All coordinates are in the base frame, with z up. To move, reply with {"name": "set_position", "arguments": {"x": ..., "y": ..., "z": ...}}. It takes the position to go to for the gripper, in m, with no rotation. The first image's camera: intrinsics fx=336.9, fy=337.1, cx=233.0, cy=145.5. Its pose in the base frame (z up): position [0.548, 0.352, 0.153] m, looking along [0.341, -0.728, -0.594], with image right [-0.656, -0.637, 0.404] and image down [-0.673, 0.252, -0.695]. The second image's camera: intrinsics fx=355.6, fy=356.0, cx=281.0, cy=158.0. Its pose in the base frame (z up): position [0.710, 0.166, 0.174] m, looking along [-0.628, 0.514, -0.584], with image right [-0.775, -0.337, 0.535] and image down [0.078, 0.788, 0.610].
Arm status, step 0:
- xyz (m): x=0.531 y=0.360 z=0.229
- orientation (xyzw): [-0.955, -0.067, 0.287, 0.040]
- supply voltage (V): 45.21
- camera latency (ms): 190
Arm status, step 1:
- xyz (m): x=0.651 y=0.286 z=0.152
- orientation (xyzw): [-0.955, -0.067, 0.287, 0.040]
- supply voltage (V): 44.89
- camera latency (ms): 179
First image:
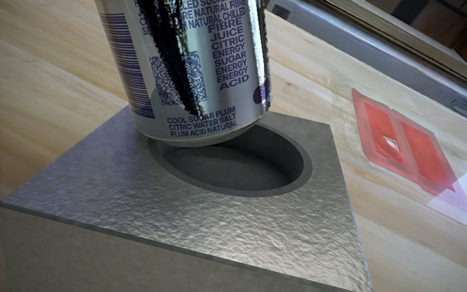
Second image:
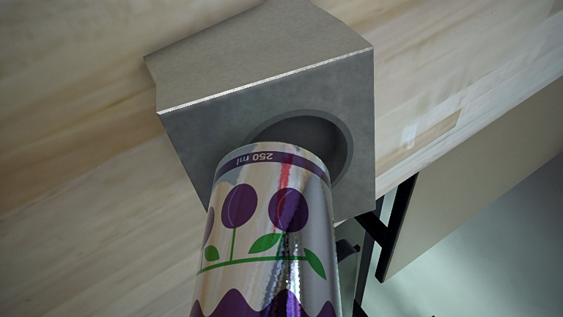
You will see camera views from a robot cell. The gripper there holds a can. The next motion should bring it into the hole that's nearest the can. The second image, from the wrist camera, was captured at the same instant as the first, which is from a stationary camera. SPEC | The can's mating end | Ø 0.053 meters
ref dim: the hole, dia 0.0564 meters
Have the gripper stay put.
{"name": "set_position", "arguments": {"x": 0.651, "y": 0.286, "z": 0.152}}

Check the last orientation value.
[-0.955, -0.067, 0.287, 0.040]

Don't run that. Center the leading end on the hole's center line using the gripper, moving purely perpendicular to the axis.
{"name": "set_position", "arguments": {"x": 0.638, "y": 0.284, "z": 0.156}}
